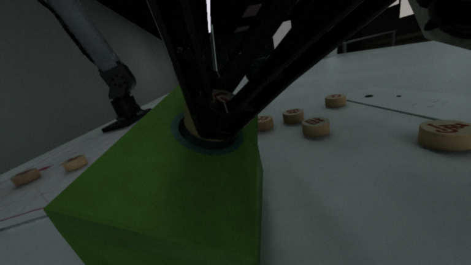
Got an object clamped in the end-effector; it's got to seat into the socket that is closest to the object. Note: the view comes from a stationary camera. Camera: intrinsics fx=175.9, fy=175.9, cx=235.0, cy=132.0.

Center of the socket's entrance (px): (209, 129)
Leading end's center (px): (212, 124)
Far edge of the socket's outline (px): (212, 114)
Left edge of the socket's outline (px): (179, 122)
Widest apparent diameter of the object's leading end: 55 px
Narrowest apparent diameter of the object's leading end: 32 px
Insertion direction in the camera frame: [-0.27, 0.77, 0.57]
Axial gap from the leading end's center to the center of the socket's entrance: 3 mm
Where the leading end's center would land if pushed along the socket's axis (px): (211, 129)
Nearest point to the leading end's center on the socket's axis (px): (210, 124)

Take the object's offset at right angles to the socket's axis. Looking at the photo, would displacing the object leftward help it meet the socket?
Yes

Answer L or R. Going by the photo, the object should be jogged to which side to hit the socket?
L

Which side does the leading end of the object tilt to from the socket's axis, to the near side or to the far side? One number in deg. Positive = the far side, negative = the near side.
1

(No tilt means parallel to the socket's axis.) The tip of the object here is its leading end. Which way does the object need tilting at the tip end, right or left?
Left
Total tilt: 4 degrees
